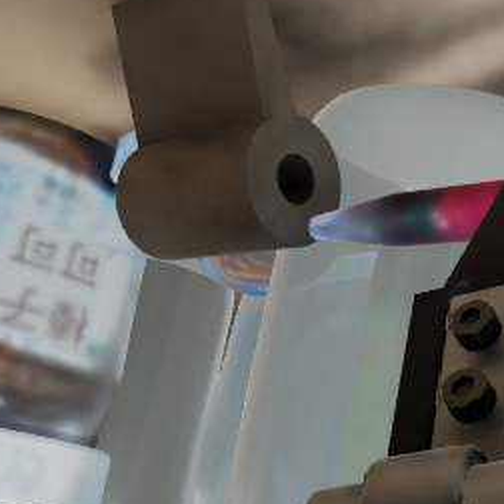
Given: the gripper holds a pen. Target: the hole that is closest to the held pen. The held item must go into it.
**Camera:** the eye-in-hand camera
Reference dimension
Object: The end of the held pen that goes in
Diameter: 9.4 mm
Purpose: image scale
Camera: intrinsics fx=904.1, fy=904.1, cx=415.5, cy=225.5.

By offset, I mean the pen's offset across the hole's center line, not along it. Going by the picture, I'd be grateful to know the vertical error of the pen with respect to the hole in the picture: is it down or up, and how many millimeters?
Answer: Down, 10 mm

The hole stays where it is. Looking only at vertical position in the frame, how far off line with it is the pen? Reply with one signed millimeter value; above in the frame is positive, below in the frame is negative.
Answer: -10 mm

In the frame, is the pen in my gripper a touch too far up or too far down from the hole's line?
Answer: down

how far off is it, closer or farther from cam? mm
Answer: closer, 3 mm

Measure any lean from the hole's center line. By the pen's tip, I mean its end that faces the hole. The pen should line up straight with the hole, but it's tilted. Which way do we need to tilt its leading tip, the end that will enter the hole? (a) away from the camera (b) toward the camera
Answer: a

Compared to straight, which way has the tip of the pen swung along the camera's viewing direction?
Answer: Toward the camera
